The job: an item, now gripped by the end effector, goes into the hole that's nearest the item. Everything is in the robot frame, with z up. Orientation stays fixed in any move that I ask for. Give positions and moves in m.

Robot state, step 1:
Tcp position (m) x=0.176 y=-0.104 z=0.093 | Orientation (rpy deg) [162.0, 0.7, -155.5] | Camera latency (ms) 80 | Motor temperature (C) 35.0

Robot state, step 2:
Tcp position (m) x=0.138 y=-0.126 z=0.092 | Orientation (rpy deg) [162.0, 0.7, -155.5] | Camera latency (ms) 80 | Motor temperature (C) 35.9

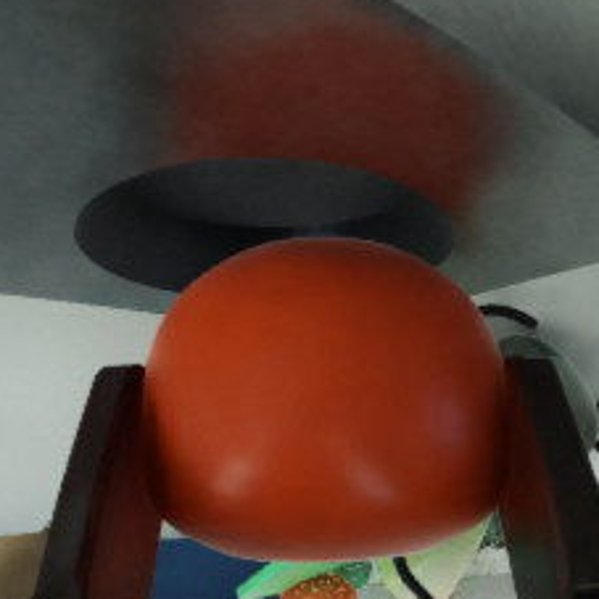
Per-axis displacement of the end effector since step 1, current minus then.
x=-0.038 y=-0.022 z=-0.001
